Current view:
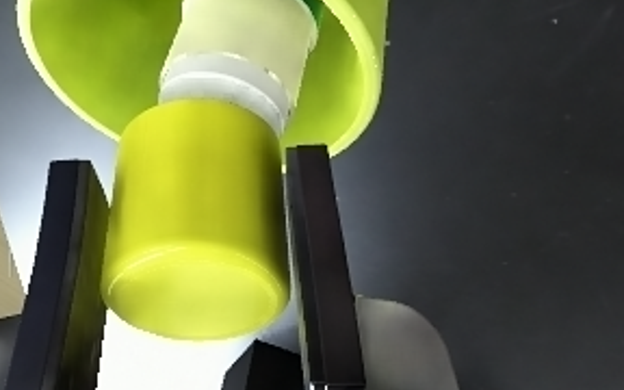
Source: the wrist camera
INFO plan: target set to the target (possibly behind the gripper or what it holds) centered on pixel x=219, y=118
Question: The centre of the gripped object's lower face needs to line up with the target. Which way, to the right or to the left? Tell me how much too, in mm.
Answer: Right, 1.7 mm

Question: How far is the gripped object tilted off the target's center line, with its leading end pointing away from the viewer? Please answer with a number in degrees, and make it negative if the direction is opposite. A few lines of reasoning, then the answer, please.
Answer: If it were straight, the gripped object would be seen about 58° from end-on
It's seen about 52° from end-on
Its rear end leans 58 - 52 = 6° toward the viewer, so its leading end points away from the viewer
Answer: 6

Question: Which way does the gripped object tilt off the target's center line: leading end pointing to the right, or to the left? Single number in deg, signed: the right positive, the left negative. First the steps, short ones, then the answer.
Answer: Leading end at (199, 152)
20 mm back along its center line: (197, 248)
If it were straight, that would be at (169, 249)
The difference has a component of 26.3 px to the right
At about 5.93 px/mm, that's 26.3 / 5.93 = 4.4 mm
Its rear end leans asin(4.4 / 20) = 13° that way, so its leading end points to the left
Answer: -13

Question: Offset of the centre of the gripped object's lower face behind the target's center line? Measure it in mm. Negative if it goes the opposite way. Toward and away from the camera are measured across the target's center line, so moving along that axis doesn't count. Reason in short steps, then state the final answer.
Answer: Leading end at (199, 152), target at (219, 118)
Gap along the axis ≈ 5.1 mm
Pushed straight on, it lands at (206, 131)
Its miss has a component of 15.7 px away from the viewer
Scale that way ≈ 2.98 px/mm
Offset = 15.7 / 2.98 = 5.3 mm
Answer: 5.3

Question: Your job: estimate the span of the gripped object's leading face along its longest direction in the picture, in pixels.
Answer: 162 px

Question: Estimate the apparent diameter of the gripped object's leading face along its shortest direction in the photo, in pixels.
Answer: 102 px

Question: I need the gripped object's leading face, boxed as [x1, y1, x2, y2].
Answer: [118, 97, 280, 199]

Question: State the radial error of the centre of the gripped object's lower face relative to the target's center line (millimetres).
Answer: 5.5 mm
